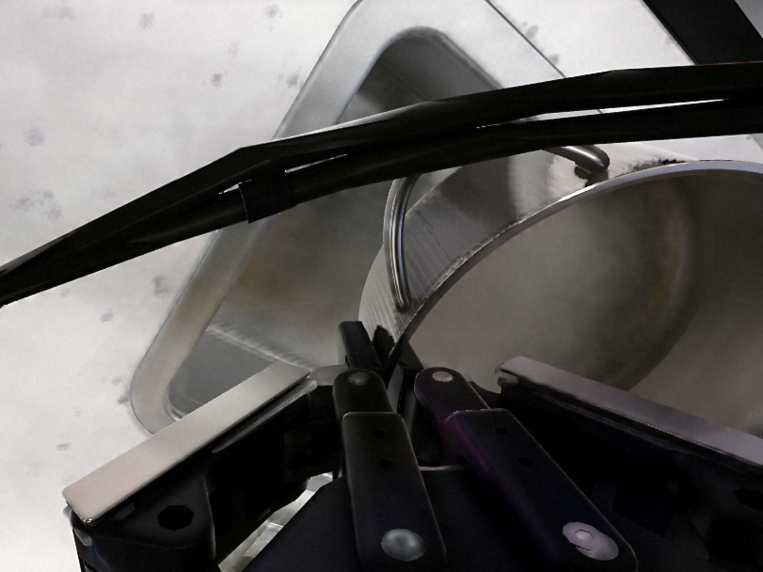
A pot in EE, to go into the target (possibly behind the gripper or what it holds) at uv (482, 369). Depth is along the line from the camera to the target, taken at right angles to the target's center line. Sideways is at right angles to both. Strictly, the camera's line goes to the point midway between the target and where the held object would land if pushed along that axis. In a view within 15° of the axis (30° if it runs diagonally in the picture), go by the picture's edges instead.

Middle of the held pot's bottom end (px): (514, 295)
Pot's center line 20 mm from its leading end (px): (538, 324)
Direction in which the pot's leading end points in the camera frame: [-0.06, -0.58, 0.81]
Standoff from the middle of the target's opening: 9.7 mm
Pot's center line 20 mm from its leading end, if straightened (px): (544, 323)
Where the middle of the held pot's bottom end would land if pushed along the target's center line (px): (500, 284)
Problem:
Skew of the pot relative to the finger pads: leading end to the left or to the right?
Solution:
Left
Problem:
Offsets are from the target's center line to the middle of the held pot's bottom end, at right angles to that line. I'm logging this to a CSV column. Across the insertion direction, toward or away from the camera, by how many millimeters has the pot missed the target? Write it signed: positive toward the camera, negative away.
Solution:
29.1
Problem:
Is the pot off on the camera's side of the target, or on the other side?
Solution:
the camera's side
